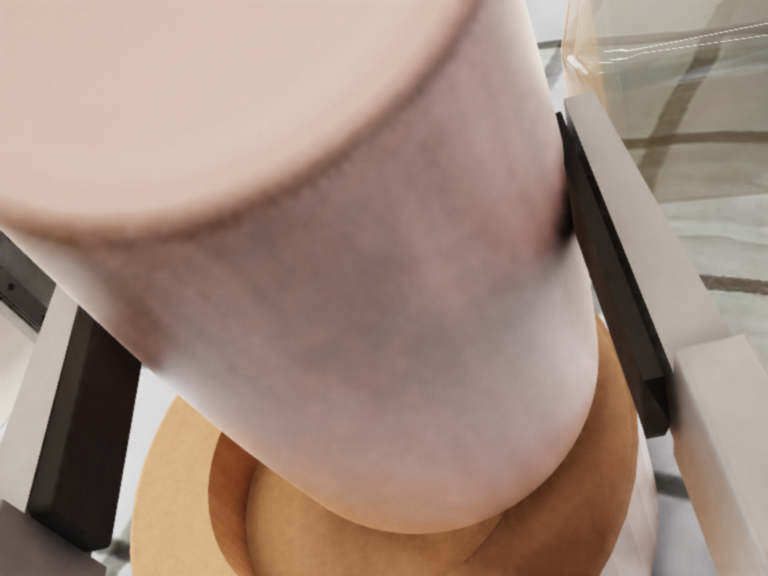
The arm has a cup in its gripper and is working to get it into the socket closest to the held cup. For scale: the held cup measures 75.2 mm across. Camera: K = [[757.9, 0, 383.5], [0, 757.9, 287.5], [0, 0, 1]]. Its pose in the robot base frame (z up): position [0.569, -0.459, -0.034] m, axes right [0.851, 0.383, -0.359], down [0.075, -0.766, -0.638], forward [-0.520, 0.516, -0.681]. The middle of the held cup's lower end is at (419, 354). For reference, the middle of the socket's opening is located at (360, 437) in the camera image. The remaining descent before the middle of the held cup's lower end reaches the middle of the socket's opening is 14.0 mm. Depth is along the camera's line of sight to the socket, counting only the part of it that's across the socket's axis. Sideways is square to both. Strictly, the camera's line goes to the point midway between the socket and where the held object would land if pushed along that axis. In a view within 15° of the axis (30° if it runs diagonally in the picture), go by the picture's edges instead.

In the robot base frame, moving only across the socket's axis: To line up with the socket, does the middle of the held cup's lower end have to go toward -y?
Yes
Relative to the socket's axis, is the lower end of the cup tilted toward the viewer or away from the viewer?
Away
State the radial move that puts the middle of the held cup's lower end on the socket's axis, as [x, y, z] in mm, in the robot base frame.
[-14.3, -15.5, 0.0]
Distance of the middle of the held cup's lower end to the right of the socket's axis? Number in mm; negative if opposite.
21.1
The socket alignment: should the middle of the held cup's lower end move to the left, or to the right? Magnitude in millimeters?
Left, 21.1 mm
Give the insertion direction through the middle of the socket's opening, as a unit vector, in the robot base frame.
[0.00, 0.00, -1.00]
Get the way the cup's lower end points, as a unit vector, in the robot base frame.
[-0.21, 0.22, -0.95]
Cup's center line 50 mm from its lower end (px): (355, 248)
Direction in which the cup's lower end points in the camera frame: [0.25, 0.42, 0.87]
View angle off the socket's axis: 39°
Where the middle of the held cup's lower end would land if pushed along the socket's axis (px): (439, 389)
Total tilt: 18°
